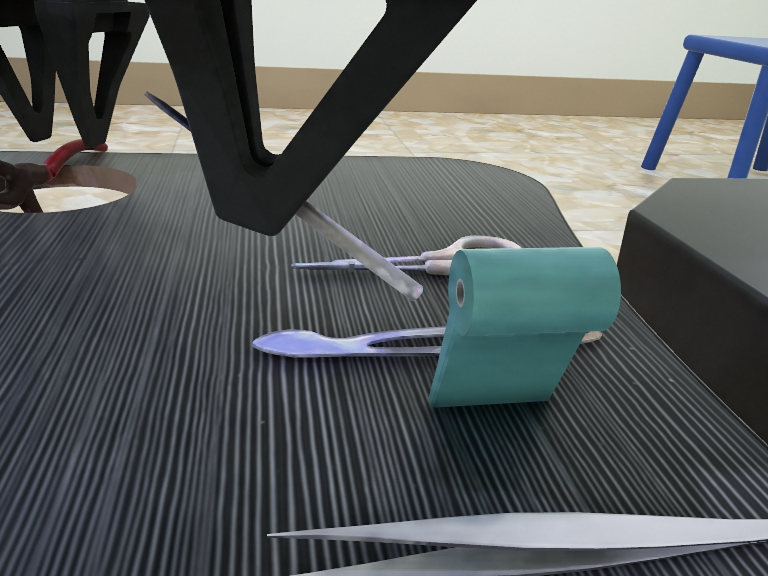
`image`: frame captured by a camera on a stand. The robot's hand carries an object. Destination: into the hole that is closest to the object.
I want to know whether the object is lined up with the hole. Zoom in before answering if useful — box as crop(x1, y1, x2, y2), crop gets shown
crop(290, 220, 470, 400)
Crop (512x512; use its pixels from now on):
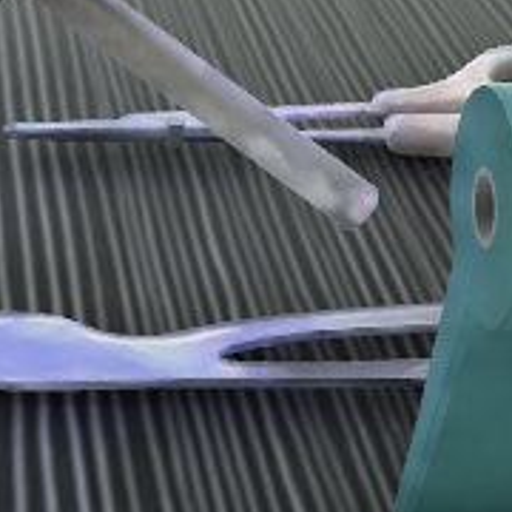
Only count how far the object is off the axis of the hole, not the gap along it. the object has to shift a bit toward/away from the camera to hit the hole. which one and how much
toward, 2.2 mm
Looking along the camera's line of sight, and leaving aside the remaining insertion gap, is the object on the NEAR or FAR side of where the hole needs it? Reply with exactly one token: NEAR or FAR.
FAR
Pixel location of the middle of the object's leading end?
(366, 212)
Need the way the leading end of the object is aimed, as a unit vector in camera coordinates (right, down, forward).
[0.79, 0.58, 0.21]
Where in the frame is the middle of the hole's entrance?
(484, 207)
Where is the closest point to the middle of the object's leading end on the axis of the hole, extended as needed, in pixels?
(372, 210)
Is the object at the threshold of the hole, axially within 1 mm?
no
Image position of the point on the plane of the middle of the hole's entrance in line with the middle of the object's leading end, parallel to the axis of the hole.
(476, 209)
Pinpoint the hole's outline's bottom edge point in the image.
(485, 240)
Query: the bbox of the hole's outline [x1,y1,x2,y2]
[474, 174, 494, 240]
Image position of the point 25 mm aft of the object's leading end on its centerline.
(118, 30)
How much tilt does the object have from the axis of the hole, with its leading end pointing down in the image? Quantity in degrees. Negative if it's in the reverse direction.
36
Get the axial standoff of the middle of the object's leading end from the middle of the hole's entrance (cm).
0.94 cm
